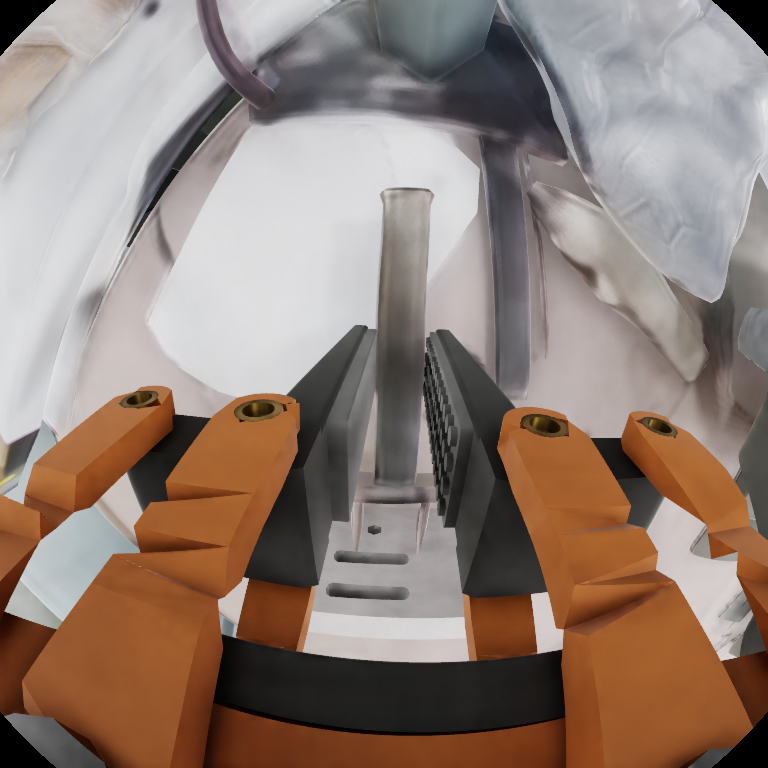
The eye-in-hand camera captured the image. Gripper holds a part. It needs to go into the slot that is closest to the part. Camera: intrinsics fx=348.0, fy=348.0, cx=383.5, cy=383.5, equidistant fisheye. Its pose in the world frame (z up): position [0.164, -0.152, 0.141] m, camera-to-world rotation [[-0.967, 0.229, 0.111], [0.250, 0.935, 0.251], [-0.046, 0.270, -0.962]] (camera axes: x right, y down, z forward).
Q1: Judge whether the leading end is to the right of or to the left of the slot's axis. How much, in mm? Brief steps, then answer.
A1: Leading end at [386, 552], slot at [371, 558]
Gap along the axis ≈ 4.0 mm
Pushed straight in, it lands at [386, 559]
Its miss has a component of 15.3 px to the right
Scale that way ≈ 2.5 px/mm
Offset = 15.3 / 2.5 = 6.1 mm
=> 6.1 mm right
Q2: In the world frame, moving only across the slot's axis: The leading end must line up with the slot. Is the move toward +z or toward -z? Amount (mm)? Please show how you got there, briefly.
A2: Move to the right ≈ -6.1 mm, along [-0.96, 0.27, -0.04]
Move further from the camera ≈ 0.6 mm, along [0.04, -0.01, -1.00]
z: -6.1 × -0.04 + 0.6 × -1.0 = -0.4 mm
=> 0.4 mm -z
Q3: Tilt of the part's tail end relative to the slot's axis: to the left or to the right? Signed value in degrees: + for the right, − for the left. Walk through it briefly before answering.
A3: Leading end at [386, 552]
50 mm back along its center line: [392, 435]
If it were straight, that would be at [390, 439]
The difference has a component of 2.4 px to the right
At about 3.02 px/mm, that's 2.4 / 3.02 = 0.8 mm
Its tail end leans asin(0.8 / 50) = 1° that way, so its leading end points to the left
=> 1
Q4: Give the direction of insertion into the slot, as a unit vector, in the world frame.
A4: [0.27, 0.96, 0.00]
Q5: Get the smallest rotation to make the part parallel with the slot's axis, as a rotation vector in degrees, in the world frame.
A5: [-4, 1, 1]
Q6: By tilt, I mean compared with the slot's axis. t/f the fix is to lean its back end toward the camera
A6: true
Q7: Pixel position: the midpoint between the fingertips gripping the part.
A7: [400, 362]
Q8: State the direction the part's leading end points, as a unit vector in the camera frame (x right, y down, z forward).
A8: [-0.04, 0.98, 0.20]
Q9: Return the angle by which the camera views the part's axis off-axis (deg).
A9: 50
